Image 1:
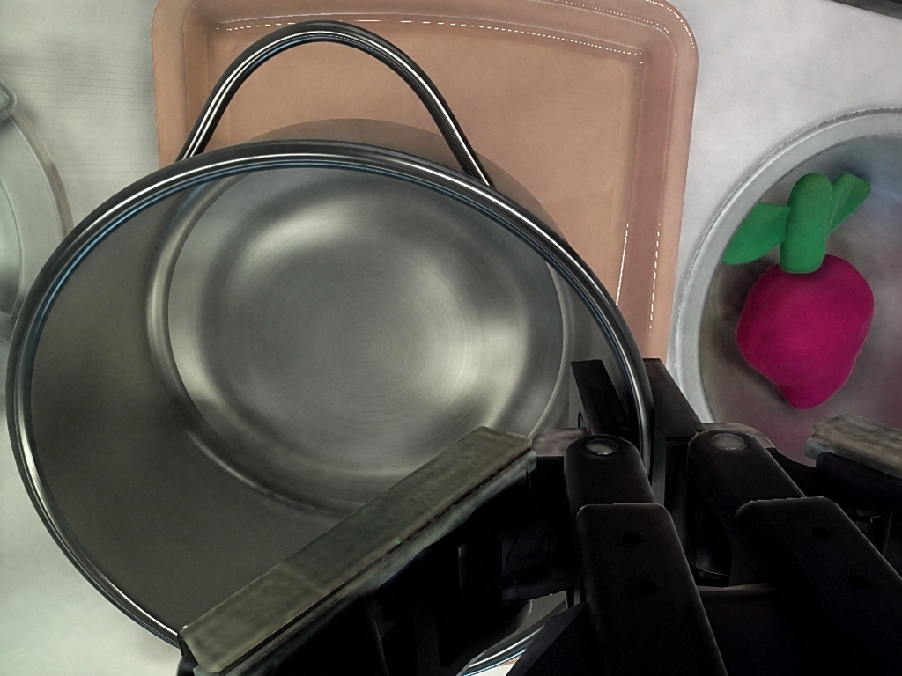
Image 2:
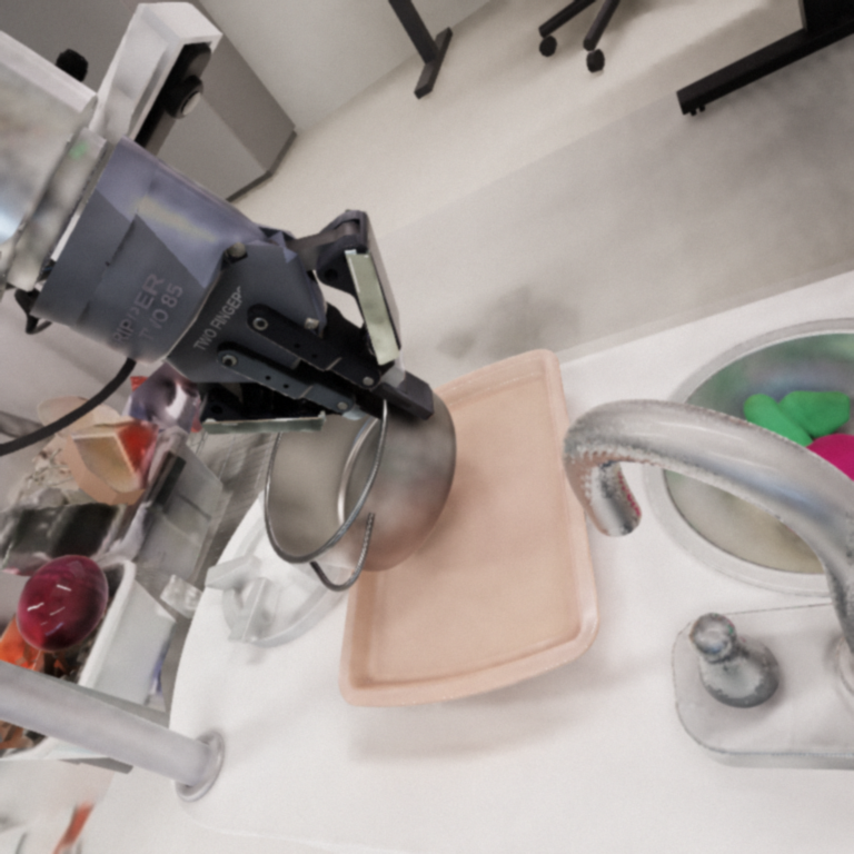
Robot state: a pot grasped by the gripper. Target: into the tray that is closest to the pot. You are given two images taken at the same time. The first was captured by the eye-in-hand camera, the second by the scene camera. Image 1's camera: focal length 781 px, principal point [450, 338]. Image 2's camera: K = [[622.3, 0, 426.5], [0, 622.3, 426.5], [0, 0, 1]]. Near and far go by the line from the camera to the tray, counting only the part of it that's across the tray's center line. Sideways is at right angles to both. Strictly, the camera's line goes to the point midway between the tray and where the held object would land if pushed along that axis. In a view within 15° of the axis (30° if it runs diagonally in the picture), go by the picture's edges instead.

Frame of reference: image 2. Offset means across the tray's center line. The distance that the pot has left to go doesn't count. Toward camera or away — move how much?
26.9 mm toward the camera.

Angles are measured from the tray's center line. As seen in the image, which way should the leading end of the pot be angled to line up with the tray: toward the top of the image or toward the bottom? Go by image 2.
bottom
